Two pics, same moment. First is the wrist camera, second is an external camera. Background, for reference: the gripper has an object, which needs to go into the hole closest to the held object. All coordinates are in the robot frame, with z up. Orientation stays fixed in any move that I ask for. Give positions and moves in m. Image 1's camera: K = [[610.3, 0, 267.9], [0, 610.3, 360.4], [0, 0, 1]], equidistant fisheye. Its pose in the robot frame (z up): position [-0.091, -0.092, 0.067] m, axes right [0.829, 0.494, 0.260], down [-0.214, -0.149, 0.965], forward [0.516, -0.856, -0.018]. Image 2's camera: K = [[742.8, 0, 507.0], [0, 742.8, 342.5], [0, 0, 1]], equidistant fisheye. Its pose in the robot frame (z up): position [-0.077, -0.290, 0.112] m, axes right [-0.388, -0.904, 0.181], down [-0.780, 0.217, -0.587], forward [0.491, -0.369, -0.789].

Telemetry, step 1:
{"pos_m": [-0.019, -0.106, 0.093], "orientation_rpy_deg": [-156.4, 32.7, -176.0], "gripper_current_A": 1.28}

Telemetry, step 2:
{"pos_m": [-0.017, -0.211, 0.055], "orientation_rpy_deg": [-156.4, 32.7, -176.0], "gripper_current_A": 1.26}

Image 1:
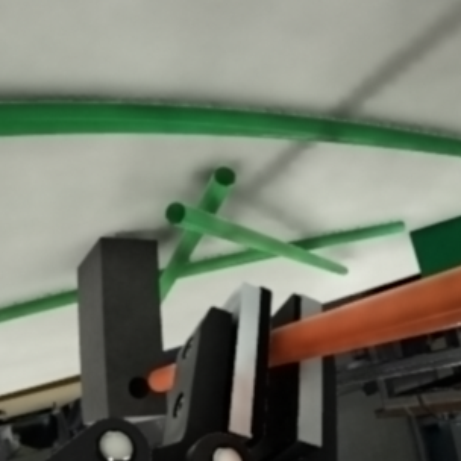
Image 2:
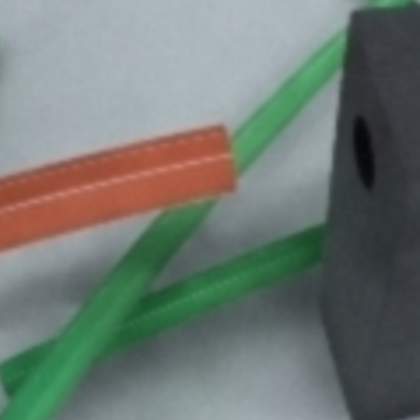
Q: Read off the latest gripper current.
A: 1.26 A
